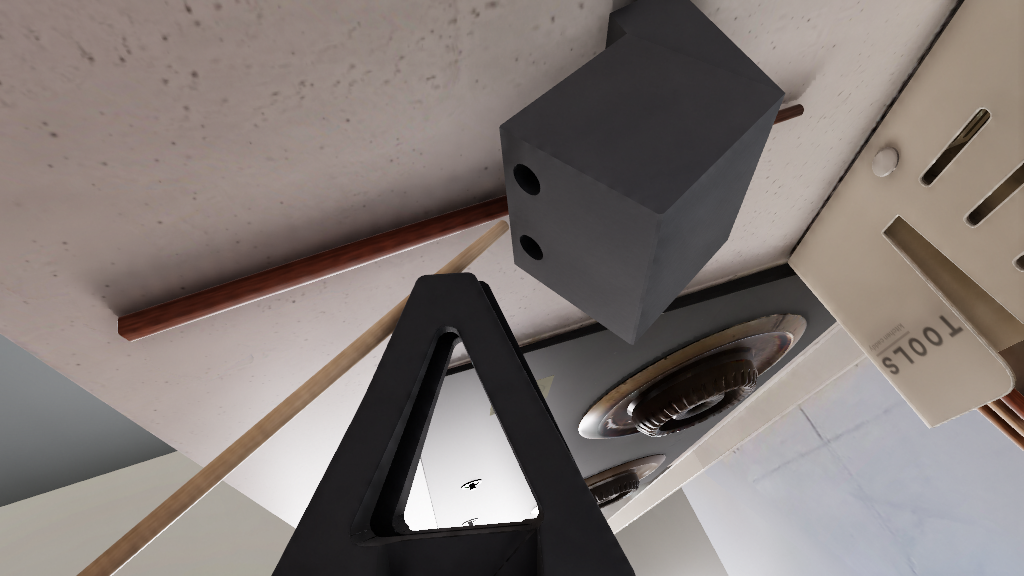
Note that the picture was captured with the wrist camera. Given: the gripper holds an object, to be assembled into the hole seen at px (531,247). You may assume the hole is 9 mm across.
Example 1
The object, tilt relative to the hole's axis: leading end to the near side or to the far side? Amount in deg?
near side, 8°
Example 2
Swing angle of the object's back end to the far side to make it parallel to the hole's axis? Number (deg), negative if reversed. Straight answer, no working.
-8
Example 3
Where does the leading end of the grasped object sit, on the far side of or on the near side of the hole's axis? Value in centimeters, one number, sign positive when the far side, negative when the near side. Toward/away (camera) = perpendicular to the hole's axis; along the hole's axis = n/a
-0.68
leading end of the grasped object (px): (506, 223)
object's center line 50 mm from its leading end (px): (359, 348)
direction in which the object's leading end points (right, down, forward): [0.72, -0.65, 0.25]
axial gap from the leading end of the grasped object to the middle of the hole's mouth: 0.46 cm
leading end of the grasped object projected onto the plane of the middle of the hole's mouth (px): (517, 214)
